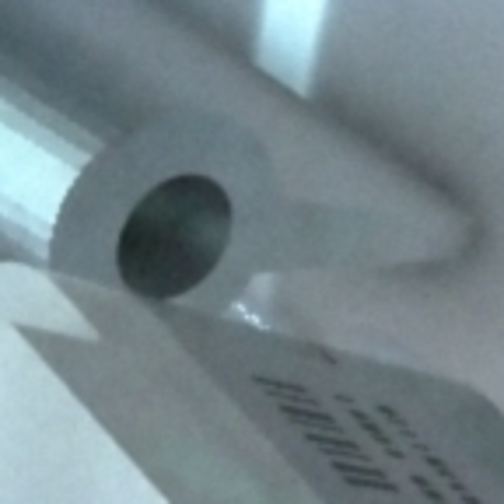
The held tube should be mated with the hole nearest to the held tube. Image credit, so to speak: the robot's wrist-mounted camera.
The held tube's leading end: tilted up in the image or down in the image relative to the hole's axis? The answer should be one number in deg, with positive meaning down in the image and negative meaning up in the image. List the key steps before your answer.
Leading end at x=343, y=365
10 mm back along its center line: x=427, y=423
If it were straight, that would be at x=429, y=419
The difference has a component of 4.8 px down in the image
At about 8.27 px/mm, that's 4.8 / 8.27 = 0.6 mm
Its tail end leans asin(0.6 / 10) = 3° that way, so its leading end points up in the image
So: -3
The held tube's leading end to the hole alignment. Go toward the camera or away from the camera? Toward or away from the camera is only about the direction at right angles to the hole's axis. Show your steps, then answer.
Leading end at x=343, y=365, hole at x=177, y=238
Gap along the axis ≈ 20.4 mm
Pushed straight in, it lands at x=154, y=246
Its miss has a component of 14.2 px toward the camera
Scale that way ≈ 6.48 px/mm
Offset = 14.2 / 6.48 = 2.2 mm
So: away
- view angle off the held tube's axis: 67 degrees
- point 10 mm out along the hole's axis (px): x=270, y=297
